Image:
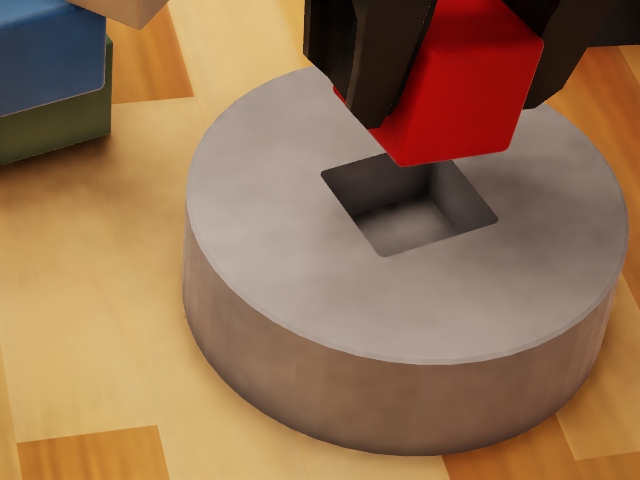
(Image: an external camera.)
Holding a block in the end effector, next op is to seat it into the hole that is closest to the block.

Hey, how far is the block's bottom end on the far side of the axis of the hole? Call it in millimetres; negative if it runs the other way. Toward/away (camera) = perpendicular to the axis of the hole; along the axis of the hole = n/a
+0.2
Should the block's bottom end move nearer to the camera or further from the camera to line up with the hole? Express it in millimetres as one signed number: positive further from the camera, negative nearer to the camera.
-0.2
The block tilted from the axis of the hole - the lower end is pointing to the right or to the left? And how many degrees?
7° left
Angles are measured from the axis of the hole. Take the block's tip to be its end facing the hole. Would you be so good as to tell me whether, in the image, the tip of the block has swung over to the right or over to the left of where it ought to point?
It has swung 7° over to the left.
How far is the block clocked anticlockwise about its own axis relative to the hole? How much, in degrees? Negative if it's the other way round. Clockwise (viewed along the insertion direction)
+2
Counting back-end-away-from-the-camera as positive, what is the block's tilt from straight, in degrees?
8 degrees
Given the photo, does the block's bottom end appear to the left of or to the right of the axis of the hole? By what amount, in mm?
0.4 mm left
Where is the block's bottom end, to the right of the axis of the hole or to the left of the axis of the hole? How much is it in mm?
0.4 mm left
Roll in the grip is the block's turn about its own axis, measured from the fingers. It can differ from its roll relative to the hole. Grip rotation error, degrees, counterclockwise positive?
+3°
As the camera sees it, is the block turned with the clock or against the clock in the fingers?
against
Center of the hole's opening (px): (408, 196)
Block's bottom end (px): (418, 122)
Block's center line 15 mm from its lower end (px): (436, 65)
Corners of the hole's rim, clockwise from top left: (317, 172), (434, 138), (501, 221), (380, 258)
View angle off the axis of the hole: 47°
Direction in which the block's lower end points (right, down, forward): [-0.22, 0.78, 0.59]
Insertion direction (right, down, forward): [-0.08, 0.71, 0.70]
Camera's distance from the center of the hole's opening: 42.8 cm
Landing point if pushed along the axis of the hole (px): (407, 195)
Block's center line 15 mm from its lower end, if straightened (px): (427, 69)
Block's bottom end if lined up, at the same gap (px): (420, 123)
